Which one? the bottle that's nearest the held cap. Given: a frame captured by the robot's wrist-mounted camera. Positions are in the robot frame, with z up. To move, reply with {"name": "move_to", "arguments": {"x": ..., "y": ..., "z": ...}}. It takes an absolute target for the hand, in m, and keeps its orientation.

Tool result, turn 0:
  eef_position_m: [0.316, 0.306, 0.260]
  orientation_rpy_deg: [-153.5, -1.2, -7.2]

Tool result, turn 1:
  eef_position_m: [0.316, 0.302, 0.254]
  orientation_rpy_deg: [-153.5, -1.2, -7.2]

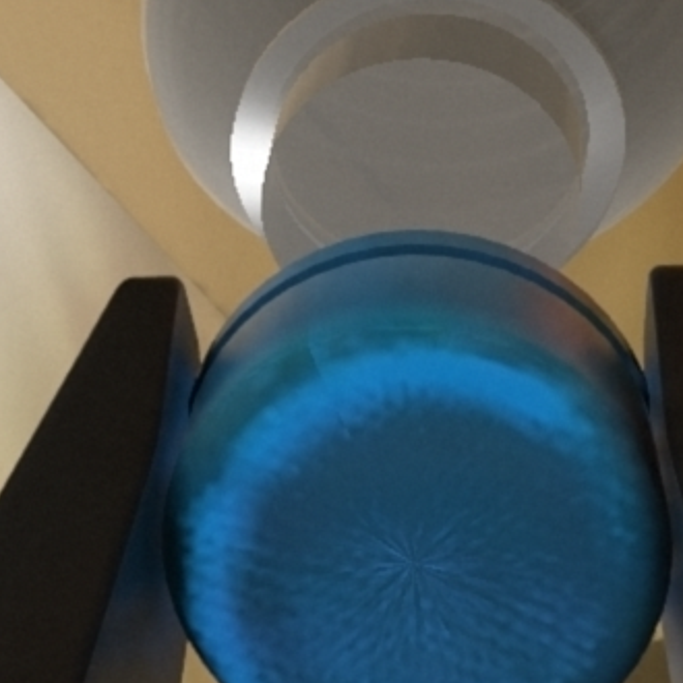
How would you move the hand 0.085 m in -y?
{"name": "move_to", "arguments": {"x": 0.316, "y": 0.217, "z": 0.254}}
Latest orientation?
[-153.5, -1.2, -7.2]
